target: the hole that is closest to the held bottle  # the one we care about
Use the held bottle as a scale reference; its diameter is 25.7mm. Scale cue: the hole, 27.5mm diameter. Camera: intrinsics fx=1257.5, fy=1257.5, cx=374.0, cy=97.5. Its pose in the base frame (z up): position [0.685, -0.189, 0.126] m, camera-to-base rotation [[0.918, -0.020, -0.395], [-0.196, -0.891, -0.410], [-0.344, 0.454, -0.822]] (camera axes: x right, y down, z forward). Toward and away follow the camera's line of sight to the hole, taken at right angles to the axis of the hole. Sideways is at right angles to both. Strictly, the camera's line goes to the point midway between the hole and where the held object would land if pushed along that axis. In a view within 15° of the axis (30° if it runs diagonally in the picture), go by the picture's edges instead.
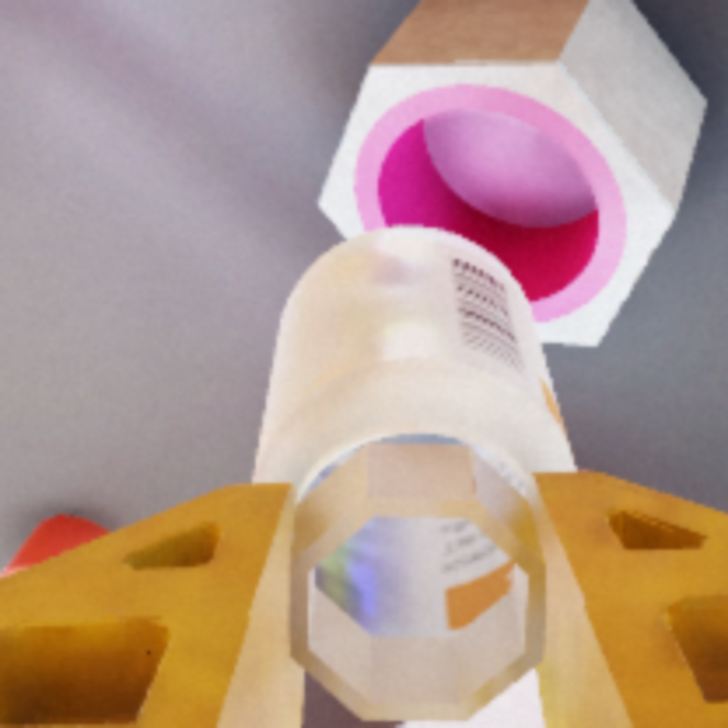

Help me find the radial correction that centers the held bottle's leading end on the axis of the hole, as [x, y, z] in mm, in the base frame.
[-0.5, -2.6, 0.0]
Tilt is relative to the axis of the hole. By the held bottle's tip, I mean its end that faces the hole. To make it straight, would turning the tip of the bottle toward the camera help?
Yes
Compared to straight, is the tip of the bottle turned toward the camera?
No
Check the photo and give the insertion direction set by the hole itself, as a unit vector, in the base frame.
[0.00, 0.00, -1.00]
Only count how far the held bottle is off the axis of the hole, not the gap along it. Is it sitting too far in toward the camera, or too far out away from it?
Too far in toward the camera
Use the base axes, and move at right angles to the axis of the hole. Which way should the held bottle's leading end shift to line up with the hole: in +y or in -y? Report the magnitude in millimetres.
-y, 2.6 mm
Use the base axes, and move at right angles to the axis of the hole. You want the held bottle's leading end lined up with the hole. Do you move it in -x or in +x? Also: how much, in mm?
-x, 0.5 mm
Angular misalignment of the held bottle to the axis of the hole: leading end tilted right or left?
Left
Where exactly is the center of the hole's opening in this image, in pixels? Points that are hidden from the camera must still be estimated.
(485, 210)
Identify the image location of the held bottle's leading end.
(406, 341)
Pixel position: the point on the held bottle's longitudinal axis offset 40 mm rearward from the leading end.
(418, 594)
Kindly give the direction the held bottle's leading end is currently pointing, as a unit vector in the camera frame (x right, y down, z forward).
[0.00, -0.25, 0.97]
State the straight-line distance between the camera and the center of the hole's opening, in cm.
15.3 cm
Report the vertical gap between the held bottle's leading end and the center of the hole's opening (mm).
29.2 mm
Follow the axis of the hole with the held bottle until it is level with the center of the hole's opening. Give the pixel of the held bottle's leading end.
(485, 191)
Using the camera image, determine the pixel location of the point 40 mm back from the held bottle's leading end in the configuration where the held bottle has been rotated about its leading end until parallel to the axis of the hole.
(233, 671)
